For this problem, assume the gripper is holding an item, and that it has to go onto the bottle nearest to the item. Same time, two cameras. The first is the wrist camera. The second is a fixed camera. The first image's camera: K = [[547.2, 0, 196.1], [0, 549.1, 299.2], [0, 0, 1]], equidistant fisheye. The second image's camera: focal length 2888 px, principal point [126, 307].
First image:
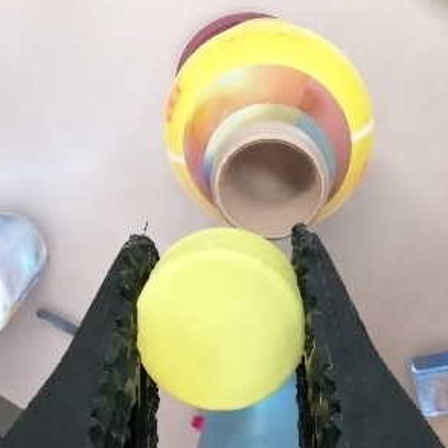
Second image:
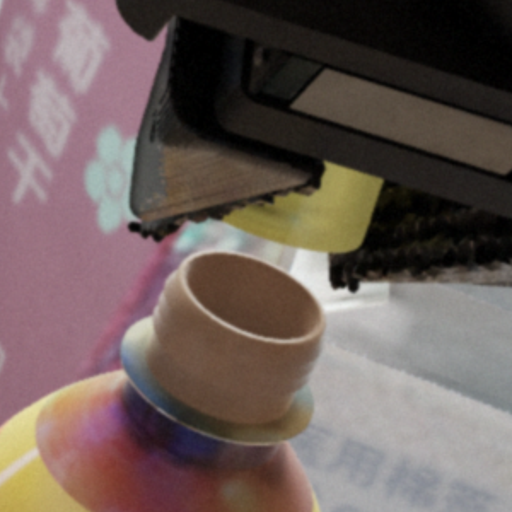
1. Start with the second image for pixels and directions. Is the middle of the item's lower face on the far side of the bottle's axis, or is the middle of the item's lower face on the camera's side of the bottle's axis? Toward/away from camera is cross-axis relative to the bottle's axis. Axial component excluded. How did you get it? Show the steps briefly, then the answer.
The second image: leading end at [264, 208], bottle at [252, 296]
The first image: leading end at [224, 304], bottle at [269, 189]
Let g be the gap along the axis, d the offset away from the second image's camera, and s the offset to the right in the second image
s ≈ -3.7 mm
In the second image it looks 12.6 mm out along the axis: 0.87 g + 0.5 d = 12.6
In the first image it looks 22.1 mm out along the axis: 0.33 g - 0.89 d + 0.3 s = 22.1
Solving: g = 24.3 mm, d = -17.1 mm
Final answer: camera's side
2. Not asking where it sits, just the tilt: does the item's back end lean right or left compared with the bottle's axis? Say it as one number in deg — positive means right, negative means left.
-3
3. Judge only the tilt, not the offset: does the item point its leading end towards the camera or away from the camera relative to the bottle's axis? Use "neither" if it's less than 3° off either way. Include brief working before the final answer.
If it were straight, the item would be seen about 62° from end-on
It's seen about 74° from end-on
Its back end leans 74 - 62 = 12° away from the camera, so its leading end points towards the camera
Final answer: towards
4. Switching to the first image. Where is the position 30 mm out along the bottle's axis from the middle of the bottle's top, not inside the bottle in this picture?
[269, 248]
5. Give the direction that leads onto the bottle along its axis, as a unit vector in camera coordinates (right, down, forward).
[0.12, -0.51, 0.85]
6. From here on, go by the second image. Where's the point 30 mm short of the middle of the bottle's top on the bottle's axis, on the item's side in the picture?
[320, 139]
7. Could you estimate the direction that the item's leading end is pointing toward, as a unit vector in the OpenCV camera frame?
[-0.32, 0.89, 0.32]
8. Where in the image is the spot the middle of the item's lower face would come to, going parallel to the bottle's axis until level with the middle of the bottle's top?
[209, 338]
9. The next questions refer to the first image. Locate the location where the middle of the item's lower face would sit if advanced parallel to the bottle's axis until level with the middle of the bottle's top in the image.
[232, 249]
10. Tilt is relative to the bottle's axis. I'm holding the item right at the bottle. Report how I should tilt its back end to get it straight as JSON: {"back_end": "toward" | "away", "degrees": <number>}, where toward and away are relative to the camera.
{"back_end": "away", "degrees": 13}
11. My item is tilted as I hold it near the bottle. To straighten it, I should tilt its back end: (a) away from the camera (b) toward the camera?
a
